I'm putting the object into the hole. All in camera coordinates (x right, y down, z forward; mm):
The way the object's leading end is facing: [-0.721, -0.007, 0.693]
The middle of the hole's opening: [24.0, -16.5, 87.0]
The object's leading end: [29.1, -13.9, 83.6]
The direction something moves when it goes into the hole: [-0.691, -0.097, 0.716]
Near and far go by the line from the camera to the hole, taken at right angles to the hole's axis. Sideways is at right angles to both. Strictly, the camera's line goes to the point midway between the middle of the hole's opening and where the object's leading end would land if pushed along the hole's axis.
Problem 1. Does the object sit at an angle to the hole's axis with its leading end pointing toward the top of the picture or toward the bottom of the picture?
down
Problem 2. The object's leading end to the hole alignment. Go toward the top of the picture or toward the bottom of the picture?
up
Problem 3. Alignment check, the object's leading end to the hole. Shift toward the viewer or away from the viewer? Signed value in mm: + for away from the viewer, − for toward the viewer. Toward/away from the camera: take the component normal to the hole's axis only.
-1.0
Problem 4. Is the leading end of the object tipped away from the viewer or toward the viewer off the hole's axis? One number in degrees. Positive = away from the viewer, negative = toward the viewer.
-3
